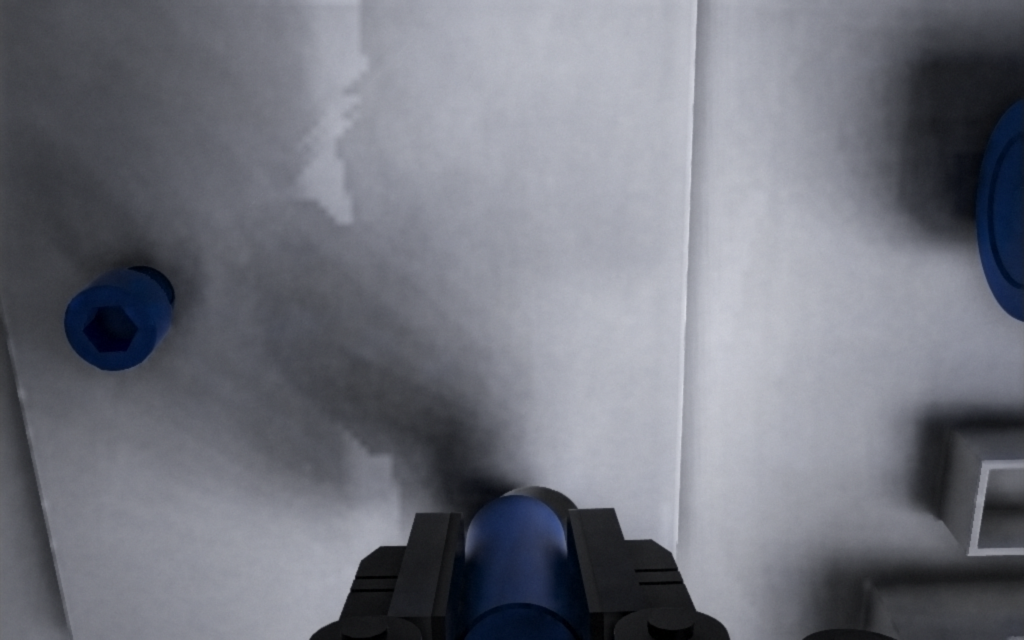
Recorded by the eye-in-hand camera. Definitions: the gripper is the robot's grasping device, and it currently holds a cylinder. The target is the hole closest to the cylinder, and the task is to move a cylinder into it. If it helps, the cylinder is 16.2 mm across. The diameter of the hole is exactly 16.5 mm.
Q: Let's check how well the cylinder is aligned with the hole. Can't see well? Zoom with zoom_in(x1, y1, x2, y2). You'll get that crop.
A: zoom_in(390, 400, 630, 640)
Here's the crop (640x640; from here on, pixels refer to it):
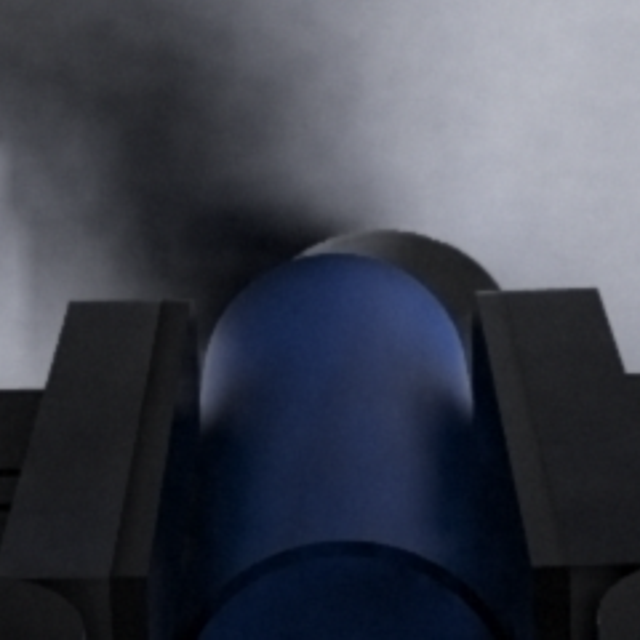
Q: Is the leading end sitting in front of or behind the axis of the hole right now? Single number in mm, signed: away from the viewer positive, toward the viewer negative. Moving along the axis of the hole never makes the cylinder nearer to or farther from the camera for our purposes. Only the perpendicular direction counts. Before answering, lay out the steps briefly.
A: Leading end at [334, 379], hole at [381, 349]
Gap along the axis ≈ 3.0 mm
Pushed straight in, it lands at [334, 352]
Its miss has a component of 1.4 px away from the viewer
Scale that way ≈ 13.75 px/mm
Offset = 1.4 / 13.75 = 0.1 mm
=> 0.1
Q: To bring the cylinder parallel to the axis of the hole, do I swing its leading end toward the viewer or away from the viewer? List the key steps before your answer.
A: If it were straight, the cylinder would be seen about 33° from end-on
It's seen about 18° from end-on
Its tail end leans 33 - 18 = 15° toward the viewer, so its leading end points away from the viewer
=> toward
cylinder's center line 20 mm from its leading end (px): [338, 492]
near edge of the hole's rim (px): [379, 231]
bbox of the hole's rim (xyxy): [247, 233, 514, 463]
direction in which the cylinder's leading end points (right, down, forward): [-0.01, -0.10, 0.99]
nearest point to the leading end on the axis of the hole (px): [382, 376]
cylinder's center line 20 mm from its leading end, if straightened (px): [337, 581]
